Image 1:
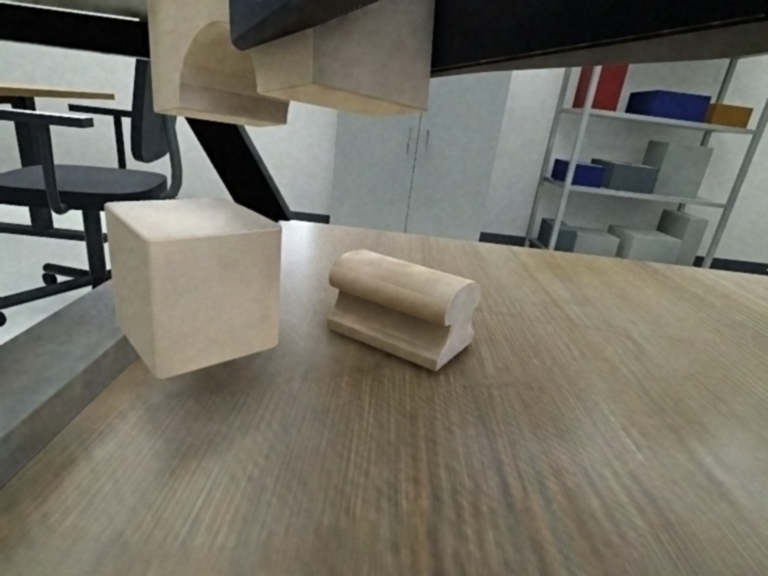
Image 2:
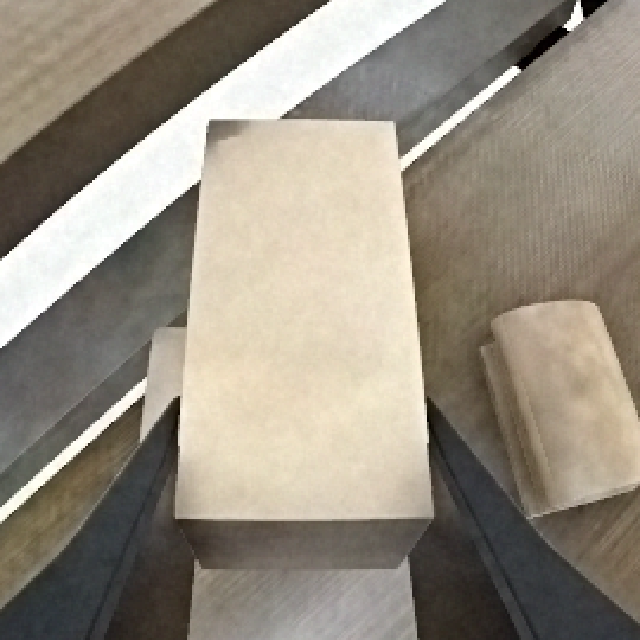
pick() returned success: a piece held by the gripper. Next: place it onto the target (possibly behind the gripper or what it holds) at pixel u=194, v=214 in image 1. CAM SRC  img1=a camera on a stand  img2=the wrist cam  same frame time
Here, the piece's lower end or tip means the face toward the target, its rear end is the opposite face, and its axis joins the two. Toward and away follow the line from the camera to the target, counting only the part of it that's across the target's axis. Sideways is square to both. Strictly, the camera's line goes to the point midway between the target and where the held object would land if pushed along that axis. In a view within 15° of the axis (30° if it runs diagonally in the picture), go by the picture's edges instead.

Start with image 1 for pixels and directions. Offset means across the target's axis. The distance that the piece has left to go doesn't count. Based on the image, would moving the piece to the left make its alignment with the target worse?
No
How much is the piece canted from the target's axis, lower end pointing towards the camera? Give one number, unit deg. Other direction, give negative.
9.3
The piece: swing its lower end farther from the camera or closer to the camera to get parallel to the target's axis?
farther
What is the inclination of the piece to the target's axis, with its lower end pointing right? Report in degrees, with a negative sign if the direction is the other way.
1.2
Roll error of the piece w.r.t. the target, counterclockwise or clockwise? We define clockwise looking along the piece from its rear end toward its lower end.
counterclockwise
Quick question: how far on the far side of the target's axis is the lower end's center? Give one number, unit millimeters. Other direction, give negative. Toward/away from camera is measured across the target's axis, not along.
5.3
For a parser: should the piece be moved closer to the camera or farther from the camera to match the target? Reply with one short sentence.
It should be moved closer to the camera.
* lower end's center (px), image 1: (276, 112)
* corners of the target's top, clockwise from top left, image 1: (99, 201), (225, 196), (289, 226), (146, 239)
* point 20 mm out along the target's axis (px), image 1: (190, 115)
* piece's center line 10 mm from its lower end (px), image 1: (276, 63)
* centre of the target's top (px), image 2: (213, 399)
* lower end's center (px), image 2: (298, 382)
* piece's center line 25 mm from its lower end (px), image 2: (301, 300)
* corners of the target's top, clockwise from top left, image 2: (151, 324), (290, 328), (281, 481), (134, 472)
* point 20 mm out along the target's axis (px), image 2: (195, 367)
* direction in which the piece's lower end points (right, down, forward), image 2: [-0.04, 0.52, 0.86]
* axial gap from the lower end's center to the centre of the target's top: 22.3 mm
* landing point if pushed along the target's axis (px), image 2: (303, 417)
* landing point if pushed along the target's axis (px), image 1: (274, 212)
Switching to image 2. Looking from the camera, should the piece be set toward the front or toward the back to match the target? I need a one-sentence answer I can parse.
It should be set toward the back.
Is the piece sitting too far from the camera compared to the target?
No
